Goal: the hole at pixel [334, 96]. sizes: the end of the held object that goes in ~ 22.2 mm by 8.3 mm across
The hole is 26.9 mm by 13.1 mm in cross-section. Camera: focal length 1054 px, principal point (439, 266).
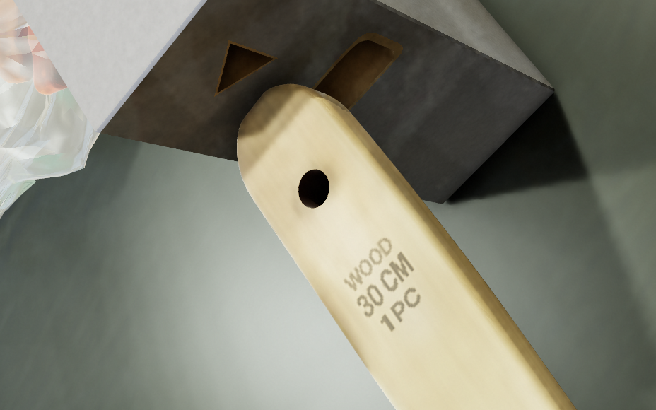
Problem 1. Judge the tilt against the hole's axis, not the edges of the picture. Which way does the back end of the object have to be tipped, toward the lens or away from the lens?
Away from the lens
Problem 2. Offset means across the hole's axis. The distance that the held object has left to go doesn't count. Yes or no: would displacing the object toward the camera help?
No
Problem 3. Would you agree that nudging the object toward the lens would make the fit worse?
Yes
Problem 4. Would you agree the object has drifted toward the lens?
Yes
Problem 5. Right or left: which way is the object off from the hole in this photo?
It's off to the left.
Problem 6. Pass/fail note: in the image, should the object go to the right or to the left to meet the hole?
To the right
